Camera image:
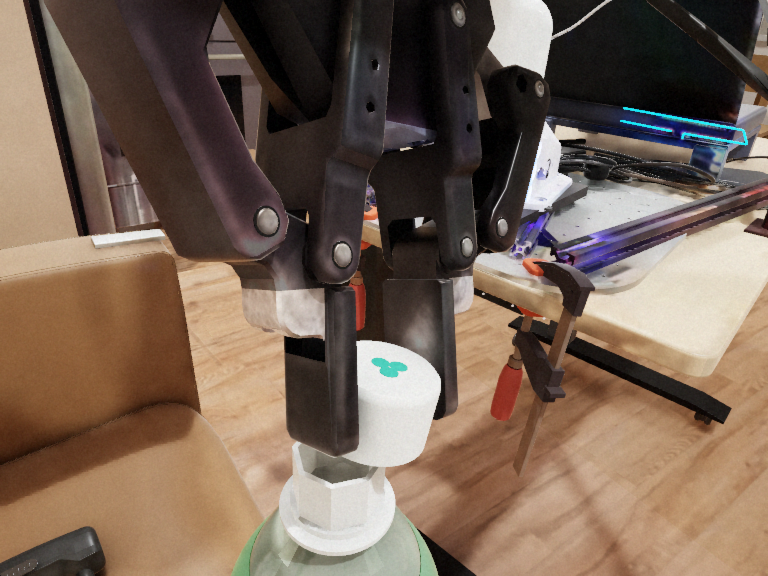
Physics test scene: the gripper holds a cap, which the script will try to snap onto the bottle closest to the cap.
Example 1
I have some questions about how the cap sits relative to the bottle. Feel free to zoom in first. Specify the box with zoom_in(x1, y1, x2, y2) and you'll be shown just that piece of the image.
zoom_in(210, 280, 480, 550)
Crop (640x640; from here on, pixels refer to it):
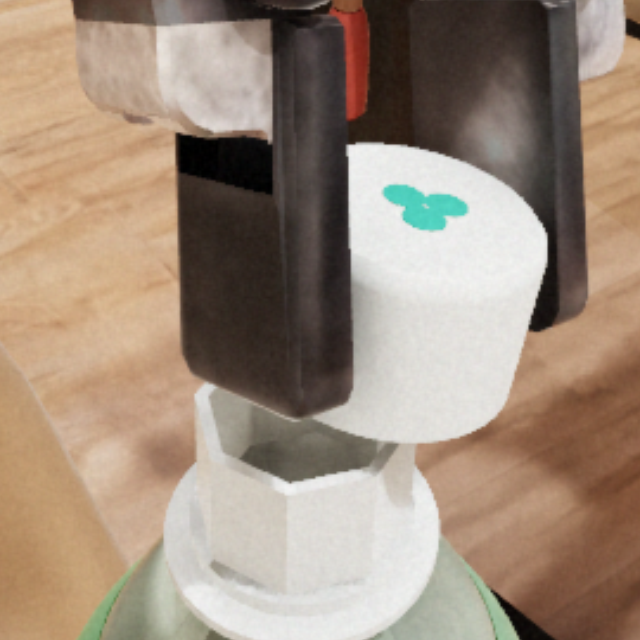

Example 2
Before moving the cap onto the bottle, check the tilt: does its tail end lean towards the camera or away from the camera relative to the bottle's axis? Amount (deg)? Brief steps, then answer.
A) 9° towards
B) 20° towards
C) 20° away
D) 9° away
If it were straight, the cap would be seen about 47° from end-on
It's seen about 56° from end-on
Its tail end leans 56 - 47 = 9° away from the camera, so its bottom points towards the camera
Answer: D

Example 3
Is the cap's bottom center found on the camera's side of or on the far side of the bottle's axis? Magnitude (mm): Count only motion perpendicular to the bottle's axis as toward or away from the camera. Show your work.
Bottom at [379, 351], bottle at [306, 404]
Gap along the axis ≈ 3.8 mm
Pushed straight on, it lands at [378, 377]
Its miss has a component of 28.8 px away from the camera
Scale that way ≈ 6.55 px/mm
Offset = 28.8 / 6.55 = 4.4 mm
Answer: 4.4 mm to the far side

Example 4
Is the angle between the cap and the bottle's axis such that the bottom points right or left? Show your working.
Bottom at [379, 351]
10 mm back along its center line: [398, 276]
If it were straight, that would be at [383, 282]
The difference has a component of 15.4 px right
At about 9.18 px/mm, that's 15.4 / 9.18 = 1.7 mm
Its tail end leans asin(1.7 / 10) = 10° that way, so its bottom points left
Answer: Left
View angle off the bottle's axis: 45°
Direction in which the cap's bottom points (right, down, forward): [-0.21, 0.92, 0.34]
